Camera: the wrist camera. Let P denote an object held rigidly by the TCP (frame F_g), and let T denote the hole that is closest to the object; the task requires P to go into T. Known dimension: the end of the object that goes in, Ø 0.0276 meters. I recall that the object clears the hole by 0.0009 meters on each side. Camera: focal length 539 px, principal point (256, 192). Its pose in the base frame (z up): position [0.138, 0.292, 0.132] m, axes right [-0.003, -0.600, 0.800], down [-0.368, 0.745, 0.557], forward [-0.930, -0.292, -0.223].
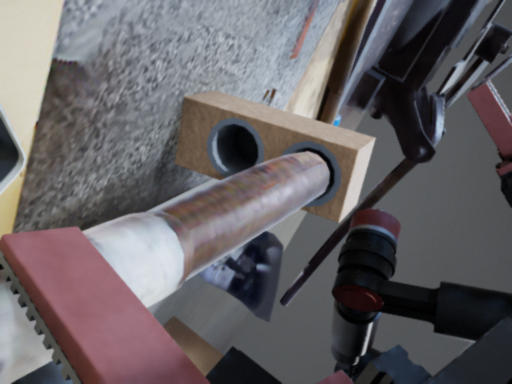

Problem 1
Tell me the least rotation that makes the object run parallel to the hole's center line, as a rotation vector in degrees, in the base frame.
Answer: [2, -2, 2]
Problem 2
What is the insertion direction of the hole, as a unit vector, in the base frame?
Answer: [-0.72, -0.70, 0.00]
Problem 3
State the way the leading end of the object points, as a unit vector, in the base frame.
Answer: [-0.73, -0.68, 0.06]
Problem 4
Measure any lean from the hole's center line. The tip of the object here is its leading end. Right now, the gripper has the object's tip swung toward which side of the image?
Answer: Right
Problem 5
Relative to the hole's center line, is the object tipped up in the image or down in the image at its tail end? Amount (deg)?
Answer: Up, 3°
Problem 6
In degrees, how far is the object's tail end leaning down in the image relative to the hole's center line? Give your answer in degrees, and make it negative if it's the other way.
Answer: -3
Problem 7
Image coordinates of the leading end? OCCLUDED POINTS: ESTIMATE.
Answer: (307, 175)
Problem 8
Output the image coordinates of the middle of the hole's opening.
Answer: (308, 174)
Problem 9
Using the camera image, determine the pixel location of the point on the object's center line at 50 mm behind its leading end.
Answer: (265, 194)
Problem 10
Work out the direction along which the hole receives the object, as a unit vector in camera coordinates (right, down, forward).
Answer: [0.42, -0.26, 0.87]
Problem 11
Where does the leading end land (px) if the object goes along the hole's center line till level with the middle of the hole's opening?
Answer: (308, 174)
